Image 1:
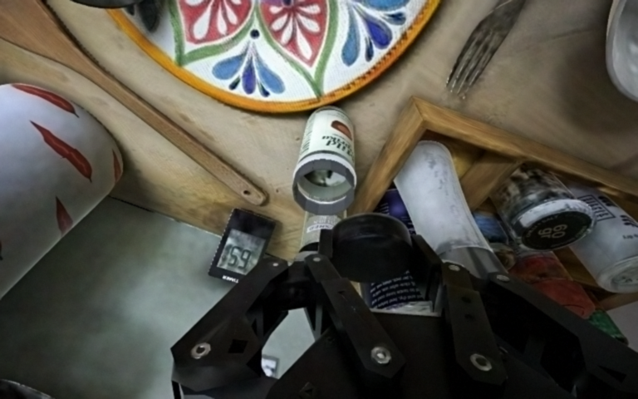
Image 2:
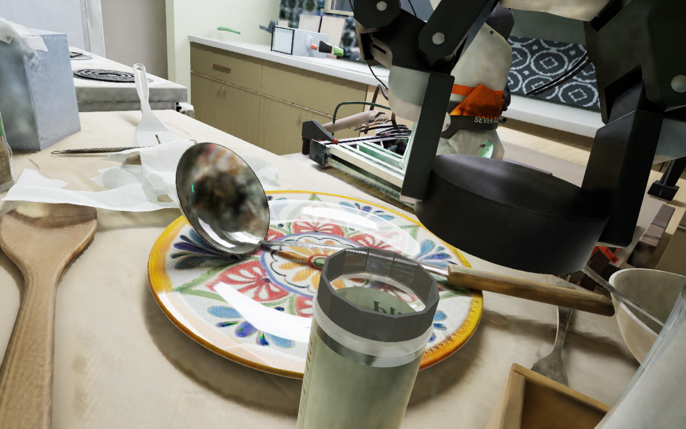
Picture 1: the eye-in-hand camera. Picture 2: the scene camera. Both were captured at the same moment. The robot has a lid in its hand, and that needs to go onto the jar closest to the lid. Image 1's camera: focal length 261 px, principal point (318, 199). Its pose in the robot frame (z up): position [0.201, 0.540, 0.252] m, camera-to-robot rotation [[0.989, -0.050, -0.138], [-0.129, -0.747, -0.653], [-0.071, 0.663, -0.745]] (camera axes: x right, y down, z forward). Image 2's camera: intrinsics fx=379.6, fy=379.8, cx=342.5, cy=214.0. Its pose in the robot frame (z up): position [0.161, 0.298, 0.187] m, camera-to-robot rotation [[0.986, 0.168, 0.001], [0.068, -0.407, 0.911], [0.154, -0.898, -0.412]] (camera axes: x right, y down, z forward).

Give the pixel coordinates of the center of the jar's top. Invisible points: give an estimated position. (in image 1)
(323, 193)

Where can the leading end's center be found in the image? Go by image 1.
(368, 240)

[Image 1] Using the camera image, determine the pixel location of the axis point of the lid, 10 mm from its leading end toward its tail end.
(369, 253)

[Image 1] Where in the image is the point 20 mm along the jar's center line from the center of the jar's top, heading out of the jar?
(321, 213)

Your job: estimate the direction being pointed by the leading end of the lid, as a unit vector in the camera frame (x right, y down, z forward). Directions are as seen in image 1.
[0.06, -0.66, 0.75]

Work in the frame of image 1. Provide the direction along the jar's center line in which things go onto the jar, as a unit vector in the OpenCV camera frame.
[0.07, -0.66, 0.74]

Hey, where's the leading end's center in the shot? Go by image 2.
(495, 227)

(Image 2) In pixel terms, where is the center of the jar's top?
(380, 277)

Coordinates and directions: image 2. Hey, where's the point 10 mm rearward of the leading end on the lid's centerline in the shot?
(506, 198)

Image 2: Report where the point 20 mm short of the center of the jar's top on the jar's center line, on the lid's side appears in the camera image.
(391, 230)

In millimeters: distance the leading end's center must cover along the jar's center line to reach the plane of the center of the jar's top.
33.4 mm

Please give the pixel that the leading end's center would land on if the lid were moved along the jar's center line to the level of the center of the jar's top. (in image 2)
(464, 312)

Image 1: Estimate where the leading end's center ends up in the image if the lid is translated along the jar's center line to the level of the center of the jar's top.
(365, 205)

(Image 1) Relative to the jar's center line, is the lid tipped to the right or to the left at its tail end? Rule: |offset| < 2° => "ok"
ok

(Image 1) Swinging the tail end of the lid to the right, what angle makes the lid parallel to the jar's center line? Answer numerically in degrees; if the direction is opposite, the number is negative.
-1

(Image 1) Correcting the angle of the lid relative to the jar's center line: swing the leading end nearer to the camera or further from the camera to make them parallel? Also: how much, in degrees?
0°

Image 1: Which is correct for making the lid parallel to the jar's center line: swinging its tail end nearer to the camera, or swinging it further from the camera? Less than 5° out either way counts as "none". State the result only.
none

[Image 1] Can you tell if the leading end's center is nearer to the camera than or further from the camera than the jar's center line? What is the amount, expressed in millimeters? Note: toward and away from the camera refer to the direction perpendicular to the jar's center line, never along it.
11.2 mm further

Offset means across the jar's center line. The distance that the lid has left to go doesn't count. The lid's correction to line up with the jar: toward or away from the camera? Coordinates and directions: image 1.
Toward
